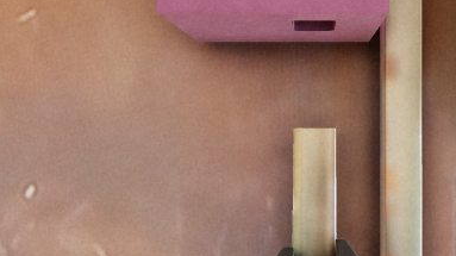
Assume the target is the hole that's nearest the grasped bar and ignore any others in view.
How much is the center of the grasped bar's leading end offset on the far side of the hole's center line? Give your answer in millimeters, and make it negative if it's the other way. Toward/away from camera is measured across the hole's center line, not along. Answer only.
-1.9
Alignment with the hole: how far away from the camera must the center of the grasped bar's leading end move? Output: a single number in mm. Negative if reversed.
1.9
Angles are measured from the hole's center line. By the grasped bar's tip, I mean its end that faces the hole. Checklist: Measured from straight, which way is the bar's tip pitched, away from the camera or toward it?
The tip is pitched 8° away from the camera.
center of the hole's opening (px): (313,25)
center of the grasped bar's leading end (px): (315,130)
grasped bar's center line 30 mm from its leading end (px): (314,236)
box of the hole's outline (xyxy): [291, 20, 336, 30]
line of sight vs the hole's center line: 76°
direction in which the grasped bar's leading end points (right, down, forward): [0.01, -0.99, 0.15]
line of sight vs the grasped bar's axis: 83°
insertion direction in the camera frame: [0.00, -1.00, 0.01]
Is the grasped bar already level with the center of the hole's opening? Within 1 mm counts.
no
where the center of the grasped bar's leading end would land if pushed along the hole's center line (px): (315,24)
